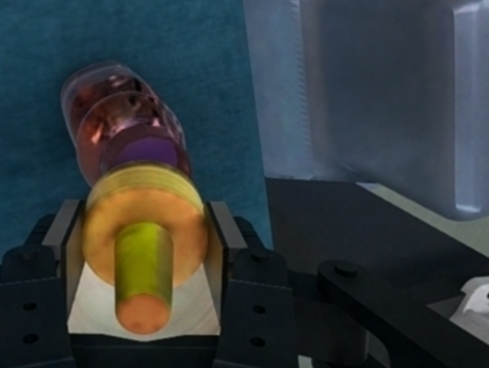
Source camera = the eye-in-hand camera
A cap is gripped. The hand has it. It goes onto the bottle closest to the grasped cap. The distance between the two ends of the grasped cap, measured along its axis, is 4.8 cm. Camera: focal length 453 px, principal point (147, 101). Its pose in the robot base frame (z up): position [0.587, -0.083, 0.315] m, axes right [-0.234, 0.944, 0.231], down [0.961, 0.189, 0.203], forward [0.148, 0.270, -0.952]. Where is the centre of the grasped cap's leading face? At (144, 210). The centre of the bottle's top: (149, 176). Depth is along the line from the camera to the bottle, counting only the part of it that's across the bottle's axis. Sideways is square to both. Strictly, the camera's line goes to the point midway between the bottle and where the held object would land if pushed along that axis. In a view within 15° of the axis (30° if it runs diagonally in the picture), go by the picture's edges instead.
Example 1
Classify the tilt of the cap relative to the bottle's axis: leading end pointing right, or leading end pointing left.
Right
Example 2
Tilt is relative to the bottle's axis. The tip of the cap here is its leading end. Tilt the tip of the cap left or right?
Left
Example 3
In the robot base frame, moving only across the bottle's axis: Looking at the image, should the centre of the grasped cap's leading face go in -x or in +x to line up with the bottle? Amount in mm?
-x, 7 mm
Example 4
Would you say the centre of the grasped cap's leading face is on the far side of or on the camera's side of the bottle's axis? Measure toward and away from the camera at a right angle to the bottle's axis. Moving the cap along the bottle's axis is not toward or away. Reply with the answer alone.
Far side
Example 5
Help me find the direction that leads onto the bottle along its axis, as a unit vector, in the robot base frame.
[0.00, 0.00, -1.00]
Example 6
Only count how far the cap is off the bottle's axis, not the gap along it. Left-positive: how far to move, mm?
-8 mm
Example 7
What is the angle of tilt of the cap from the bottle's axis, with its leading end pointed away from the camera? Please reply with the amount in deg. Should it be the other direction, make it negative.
0
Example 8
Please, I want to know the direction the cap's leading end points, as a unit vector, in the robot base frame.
[-0.18, 0.19, -0.96]
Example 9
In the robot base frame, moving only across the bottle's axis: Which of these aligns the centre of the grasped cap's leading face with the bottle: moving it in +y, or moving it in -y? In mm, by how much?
+y, 5 mm
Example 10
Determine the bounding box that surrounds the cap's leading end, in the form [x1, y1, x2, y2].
[87, 158, 201, 257]
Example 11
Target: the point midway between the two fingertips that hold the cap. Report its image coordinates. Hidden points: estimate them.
(144, 235)
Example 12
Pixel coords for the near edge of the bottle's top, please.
(128, 140)
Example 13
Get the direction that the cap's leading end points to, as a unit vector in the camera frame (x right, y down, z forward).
[0.00, -0.34, 0.94]
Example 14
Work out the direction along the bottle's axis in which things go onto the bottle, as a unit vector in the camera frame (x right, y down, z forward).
[-0.23, -0.20, 0.95]
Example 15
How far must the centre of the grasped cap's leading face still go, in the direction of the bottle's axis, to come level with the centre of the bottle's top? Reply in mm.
17 mm
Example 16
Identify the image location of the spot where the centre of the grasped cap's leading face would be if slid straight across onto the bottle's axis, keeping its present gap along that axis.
(161, 194)
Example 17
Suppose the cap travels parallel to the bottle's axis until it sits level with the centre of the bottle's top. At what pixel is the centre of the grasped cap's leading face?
(134, 190)
